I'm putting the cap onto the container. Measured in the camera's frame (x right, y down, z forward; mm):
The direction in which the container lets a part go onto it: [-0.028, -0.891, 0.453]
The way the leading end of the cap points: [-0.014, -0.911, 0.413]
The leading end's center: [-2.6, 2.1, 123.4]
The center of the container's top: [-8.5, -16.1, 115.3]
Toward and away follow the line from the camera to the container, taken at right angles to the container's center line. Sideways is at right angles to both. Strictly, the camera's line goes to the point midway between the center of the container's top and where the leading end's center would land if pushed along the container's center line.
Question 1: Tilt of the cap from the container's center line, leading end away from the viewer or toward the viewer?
toward
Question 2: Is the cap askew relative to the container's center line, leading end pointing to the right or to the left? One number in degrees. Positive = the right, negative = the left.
1
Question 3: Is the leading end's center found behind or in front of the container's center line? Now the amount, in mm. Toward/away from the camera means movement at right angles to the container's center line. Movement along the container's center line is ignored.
15.2 mm behind
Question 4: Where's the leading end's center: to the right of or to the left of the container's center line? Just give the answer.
right
